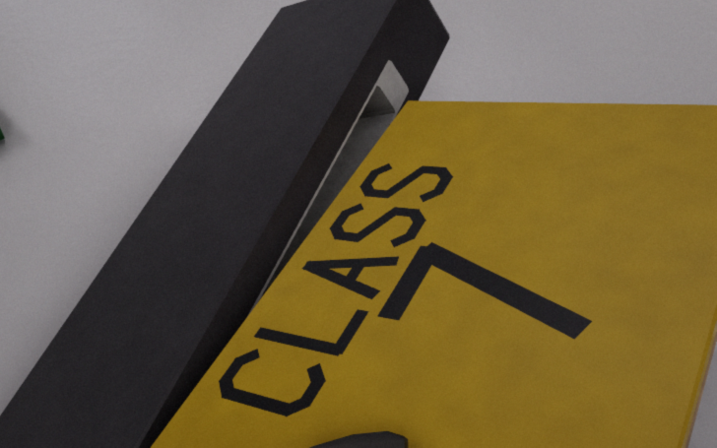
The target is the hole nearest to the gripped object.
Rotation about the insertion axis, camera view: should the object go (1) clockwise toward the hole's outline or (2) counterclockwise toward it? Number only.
2
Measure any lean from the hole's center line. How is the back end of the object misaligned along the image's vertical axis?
Tilted down
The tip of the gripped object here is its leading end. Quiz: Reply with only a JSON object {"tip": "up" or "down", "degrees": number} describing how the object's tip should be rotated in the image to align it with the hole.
{"tip": "down", "degrees": 8}
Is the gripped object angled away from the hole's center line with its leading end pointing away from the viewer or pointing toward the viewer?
toward
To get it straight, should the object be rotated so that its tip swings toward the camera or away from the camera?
Away from the camera
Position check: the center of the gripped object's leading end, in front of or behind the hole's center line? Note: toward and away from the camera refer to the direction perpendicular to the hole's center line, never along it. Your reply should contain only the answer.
in front
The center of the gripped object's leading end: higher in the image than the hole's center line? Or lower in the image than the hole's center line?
higher
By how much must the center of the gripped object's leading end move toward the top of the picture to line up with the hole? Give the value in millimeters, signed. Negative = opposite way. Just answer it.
-2
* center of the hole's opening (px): (285, 289)
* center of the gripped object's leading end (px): (290, 270)
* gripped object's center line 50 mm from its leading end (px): (714, 339)
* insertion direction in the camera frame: [-0.76, 0.05, 0.65]
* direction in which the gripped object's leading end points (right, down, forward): [-0.82, -0.09, 0.56]
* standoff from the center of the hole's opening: 4 mm
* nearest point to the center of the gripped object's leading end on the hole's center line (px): (308, 289)
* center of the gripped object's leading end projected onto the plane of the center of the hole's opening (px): (266, 270)
